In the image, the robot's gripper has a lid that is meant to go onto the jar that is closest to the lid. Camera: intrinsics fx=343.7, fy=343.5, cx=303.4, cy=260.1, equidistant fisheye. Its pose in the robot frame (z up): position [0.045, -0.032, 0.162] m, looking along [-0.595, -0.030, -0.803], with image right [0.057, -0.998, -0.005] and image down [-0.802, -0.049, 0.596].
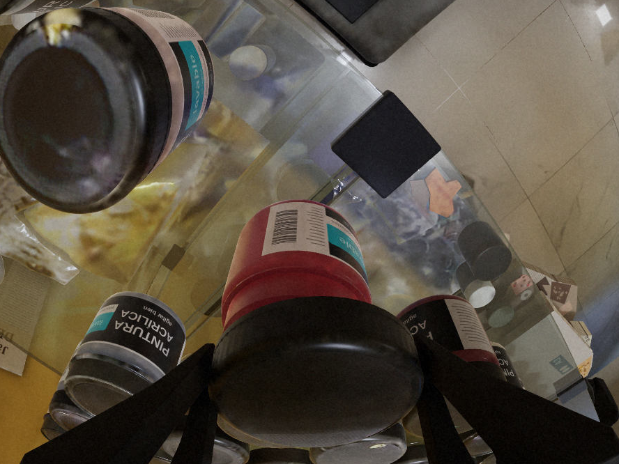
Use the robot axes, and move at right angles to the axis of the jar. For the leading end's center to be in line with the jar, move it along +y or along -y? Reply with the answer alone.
+y
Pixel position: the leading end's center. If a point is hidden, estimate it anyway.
(315, 371)
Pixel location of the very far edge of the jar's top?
(296, 389)
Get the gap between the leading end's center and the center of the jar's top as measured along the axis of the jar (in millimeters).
21.0
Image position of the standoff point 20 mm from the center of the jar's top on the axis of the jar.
(294, 390)
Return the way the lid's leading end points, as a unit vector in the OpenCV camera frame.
[-0.02, -0.59, 0.81]
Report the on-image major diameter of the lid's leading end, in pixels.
202
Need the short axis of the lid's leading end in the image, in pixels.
121
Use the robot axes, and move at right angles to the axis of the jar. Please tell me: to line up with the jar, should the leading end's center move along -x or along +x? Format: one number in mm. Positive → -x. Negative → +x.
14.7
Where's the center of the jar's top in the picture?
(295, 349)
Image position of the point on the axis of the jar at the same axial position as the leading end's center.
(294, 392)
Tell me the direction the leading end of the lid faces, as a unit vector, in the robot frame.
[-0.01, 0.02, -1.00]
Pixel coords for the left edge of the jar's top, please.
(222, 347)
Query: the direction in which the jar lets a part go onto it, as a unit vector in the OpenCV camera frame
[0.00, -0.60, 0.80]
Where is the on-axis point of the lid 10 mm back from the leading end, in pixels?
(316, 396)
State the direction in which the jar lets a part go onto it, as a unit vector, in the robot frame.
[0.00, 0.00, -1.00]
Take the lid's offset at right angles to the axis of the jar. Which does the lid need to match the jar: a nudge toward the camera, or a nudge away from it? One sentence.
It needs a nudge away from the camera.
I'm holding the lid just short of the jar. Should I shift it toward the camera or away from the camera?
I should shift it away from the camera.
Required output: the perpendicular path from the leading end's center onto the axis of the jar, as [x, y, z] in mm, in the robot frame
[-14.7, 6.6, 0.0]
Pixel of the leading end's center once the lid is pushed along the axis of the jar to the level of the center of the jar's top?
(314, 326)
